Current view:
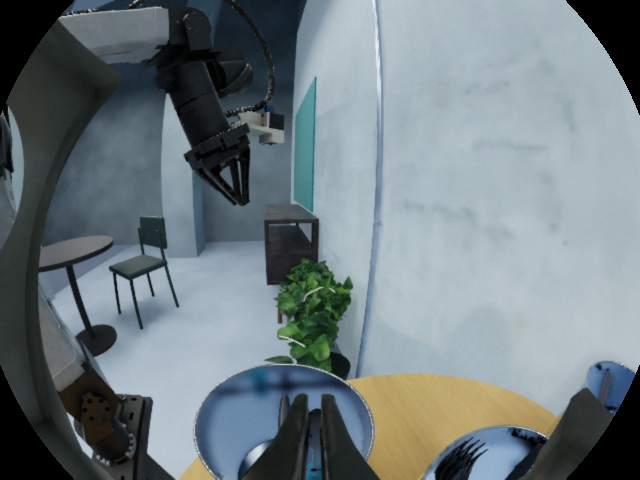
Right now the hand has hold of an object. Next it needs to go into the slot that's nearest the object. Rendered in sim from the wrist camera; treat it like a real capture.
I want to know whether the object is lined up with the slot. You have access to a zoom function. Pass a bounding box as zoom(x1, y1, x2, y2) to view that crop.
zoom(250, 380, 350, 480)
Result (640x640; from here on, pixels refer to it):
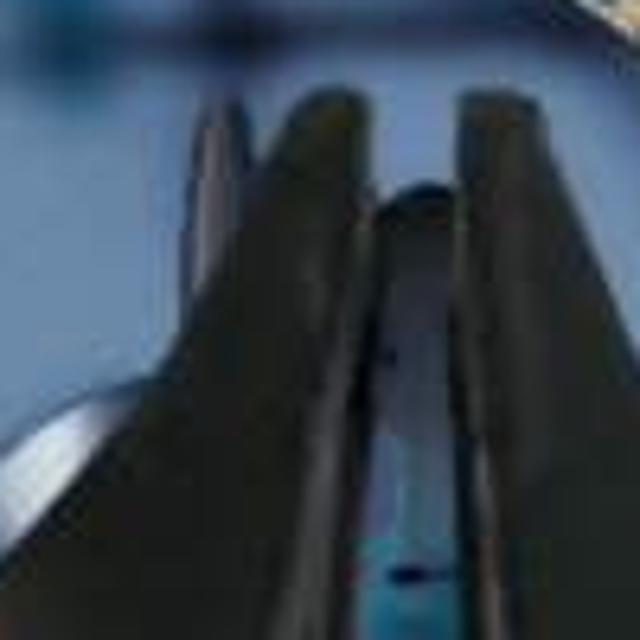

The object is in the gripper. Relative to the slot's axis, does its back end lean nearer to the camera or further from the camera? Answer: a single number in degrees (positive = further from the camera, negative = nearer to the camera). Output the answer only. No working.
-28

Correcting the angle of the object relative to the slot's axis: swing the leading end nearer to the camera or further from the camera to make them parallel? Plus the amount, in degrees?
Nearer, 28 deg

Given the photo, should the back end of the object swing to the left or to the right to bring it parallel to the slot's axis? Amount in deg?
Right, 2 deg

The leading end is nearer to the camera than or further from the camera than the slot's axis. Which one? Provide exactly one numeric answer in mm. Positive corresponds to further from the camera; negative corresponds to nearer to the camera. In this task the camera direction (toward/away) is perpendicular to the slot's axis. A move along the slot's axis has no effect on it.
0.5

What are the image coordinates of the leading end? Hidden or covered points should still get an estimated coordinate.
(445, 561)

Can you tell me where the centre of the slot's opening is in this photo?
(430, 568)

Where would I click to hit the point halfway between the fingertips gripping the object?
(415, 143)

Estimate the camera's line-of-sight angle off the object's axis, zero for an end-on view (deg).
10 deg

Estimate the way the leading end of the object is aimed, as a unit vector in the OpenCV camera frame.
[0.00, 0.91, 0.42]

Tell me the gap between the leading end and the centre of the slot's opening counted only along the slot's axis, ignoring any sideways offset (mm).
1.9 mm

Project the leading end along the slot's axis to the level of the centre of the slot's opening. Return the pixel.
(444, 568)

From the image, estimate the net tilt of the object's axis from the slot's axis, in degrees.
28 deg
